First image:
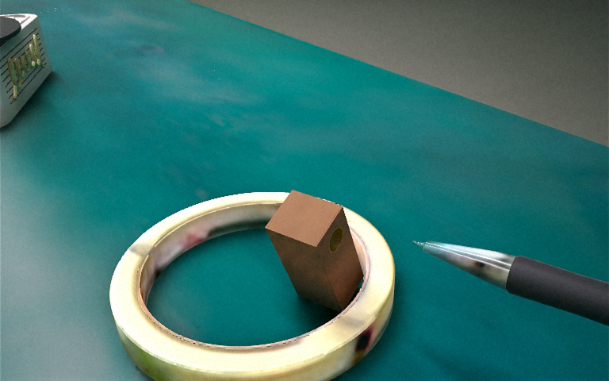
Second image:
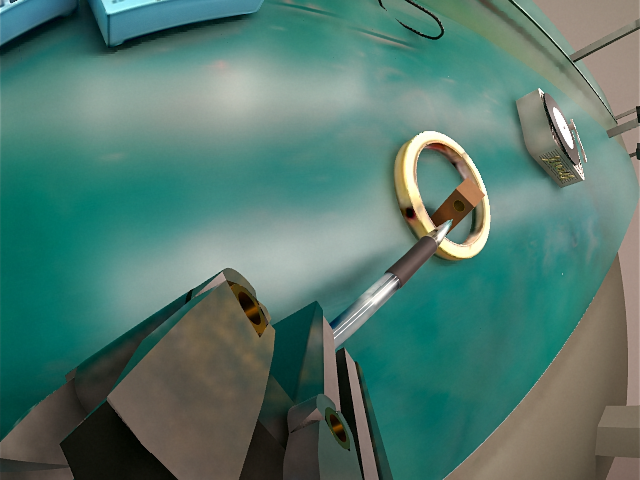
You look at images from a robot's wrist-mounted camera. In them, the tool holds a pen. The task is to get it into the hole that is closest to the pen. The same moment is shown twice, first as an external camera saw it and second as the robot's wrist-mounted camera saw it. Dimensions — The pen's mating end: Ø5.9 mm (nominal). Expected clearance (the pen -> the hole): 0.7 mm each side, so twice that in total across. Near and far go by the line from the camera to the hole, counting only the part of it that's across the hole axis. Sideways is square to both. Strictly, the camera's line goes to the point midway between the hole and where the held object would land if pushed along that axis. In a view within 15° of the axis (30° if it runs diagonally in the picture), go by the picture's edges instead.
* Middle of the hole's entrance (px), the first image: (336, 239)
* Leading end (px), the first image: (412, 241)
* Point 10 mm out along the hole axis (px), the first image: (365, 250)
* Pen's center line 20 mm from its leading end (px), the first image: (486, 265)
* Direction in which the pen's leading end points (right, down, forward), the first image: [-0.82, -0.25, 0.51]
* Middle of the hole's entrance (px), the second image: (459, 205)
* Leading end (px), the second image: (452, 219)
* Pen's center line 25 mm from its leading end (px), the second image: (430, 242)
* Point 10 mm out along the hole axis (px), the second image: (452, 213)
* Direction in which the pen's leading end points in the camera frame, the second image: [0.70, -0.48, 0.53]
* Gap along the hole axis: 24.3 mm
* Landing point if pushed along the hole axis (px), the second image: (470, 201)
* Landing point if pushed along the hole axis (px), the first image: (334, 215)
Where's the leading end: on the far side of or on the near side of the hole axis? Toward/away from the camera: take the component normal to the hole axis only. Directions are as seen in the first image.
Near side
